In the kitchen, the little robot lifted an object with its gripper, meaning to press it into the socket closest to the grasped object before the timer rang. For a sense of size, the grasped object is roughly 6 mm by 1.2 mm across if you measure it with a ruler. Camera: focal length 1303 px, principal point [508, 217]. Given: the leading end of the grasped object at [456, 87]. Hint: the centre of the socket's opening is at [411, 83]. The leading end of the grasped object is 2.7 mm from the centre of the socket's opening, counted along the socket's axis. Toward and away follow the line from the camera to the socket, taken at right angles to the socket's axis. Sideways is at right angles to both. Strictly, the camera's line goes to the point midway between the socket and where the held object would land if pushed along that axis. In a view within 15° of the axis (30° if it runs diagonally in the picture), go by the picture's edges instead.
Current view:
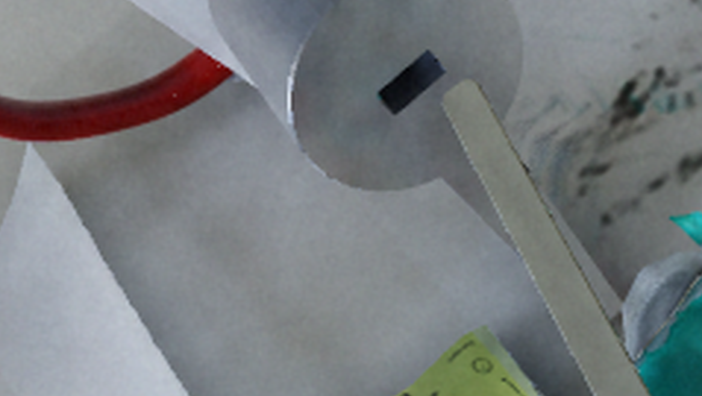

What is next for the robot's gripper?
Tilt the object's back end 11.4 deg to the right and 11.6 deg nearer to the camera, pivoting on its leading end. Roll it 2.9 deg clockwise, as seen from its back end. Shift the object 4.3 mm to the left and 3.9 mm nearer to the camera. Then push it straight in.
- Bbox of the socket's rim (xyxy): [375, 48, 447, 116]
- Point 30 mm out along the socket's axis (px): [508, 191]
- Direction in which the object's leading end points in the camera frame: [-0.39, -0.74, 0.55]
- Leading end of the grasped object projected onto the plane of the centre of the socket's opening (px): [448, 78]
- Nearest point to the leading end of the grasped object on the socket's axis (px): [419, 91]
